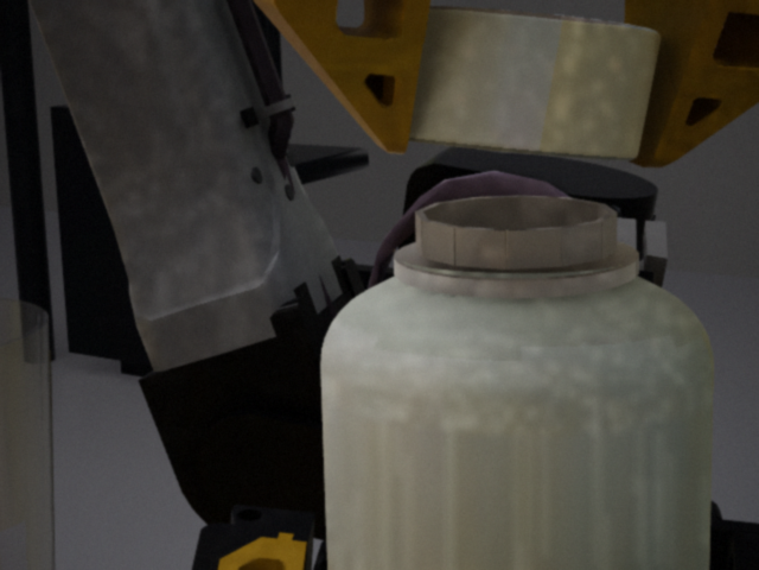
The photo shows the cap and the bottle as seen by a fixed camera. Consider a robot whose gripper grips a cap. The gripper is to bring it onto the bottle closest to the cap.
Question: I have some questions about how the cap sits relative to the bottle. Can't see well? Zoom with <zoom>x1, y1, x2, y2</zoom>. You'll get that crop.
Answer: <zoom>260, 0, 620, 360</zoom>
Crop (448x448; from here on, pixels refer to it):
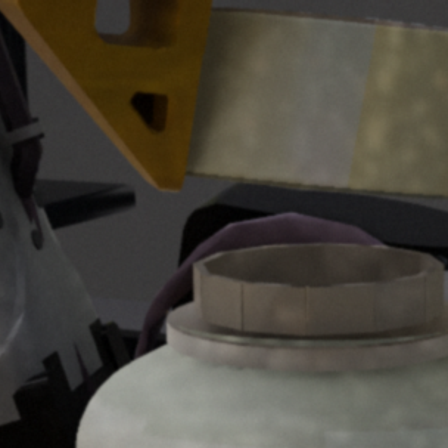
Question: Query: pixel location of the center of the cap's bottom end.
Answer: (315, 188)
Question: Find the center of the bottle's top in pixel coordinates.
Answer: (315, 263)
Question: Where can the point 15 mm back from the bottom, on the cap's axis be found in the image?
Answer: (327, 83)
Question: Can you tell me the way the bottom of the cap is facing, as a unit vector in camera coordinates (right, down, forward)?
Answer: [-0.11, 0.99, 0.12]
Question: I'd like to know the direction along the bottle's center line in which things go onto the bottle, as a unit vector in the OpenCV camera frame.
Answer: [0.03, 0.97, 0.22]
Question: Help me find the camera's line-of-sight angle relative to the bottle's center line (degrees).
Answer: 79.9
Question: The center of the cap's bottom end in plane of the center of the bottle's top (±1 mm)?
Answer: no
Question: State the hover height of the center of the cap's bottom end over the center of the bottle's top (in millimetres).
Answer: 11
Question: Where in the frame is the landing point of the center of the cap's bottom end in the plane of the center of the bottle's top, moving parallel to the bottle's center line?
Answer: (315, 263)
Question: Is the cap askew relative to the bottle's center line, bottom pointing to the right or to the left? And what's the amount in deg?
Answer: 7.0 deg left
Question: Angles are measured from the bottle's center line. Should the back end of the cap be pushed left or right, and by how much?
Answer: Left, 7.0°
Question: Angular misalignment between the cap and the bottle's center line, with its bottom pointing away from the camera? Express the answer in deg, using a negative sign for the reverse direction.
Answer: -6.6
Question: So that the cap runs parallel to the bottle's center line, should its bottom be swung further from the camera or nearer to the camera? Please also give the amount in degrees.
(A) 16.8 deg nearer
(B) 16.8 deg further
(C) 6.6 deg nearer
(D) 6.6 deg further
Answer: D
